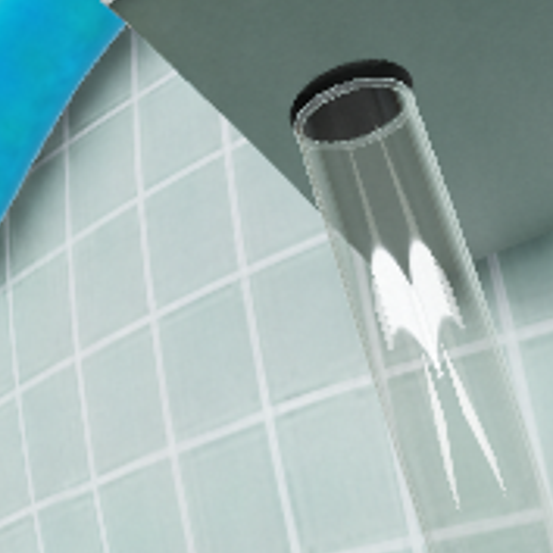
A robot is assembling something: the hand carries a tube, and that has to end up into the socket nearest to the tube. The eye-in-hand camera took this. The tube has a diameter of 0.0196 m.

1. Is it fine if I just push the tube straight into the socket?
No. Tilt the tube's back end 3 deg right and 5 deg closer to the camera, pivoting on its leading end. Shift the tube 1.6 mm farther from the camera. Then slide it straight in.
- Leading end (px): (353, 112)
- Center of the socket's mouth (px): (352, 103)
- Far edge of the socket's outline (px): (365, 134)
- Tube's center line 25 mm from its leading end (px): (397, 245)
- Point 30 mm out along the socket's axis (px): (412, 249)
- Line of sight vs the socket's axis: 52 deg
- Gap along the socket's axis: 3.3 mm
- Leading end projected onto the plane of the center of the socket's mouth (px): (347, 98)
